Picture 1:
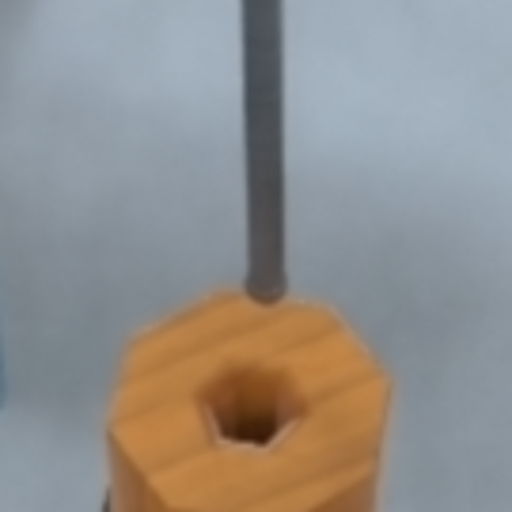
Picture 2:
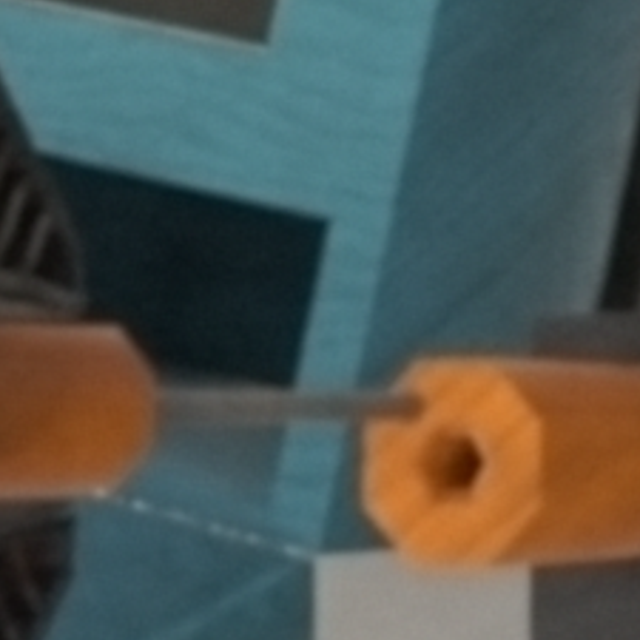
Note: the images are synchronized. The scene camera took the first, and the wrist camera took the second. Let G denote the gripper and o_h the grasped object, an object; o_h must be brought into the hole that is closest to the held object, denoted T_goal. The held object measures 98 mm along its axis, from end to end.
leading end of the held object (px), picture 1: [266, 296]
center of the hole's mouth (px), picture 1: [250, 403]
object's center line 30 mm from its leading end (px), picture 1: [262, 46]
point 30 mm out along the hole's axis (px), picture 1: [255, 167]
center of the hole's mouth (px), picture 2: [451, 463]
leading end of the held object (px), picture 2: [418, 406]
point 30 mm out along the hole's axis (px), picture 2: [278, 467]
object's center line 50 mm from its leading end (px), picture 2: [80, 409]
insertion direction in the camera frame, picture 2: [0.37, 0.09, 0.92]
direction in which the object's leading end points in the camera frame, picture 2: [0.40, 0.08, 0.92]
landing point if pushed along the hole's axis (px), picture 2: [452, 407]
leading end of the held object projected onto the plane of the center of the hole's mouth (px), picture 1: [265, 343]
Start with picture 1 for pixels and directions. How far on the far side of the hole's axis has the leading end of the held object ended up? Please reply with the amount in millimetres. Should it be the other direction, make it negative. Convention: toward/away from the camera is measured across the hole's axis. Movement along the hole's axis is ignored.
5.9
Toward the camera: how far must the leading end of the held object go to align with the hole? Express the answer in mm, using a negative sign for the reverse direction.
5.9
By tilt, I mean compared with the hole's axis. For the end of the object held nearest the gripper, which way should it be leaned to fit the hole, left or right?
right
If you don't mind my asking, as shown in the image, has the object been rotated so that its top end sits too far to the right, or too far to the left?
Its top end sits 2° too far to the left.
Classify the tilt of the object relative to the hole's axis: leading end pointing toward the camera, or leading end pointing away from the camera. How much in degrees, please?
away, 1°
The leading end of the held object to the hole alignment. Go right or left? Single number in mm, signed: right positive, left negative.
-1.1
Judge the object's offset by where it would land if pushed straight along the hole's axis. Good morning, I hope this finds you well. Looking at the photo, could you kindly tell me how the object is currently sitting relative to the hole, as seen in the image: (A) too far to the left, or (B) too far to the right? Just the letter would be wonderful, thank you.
B
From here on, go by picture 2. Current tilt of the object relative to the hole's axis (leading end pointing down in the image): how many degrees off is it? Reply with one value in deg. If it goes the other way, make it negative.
-1
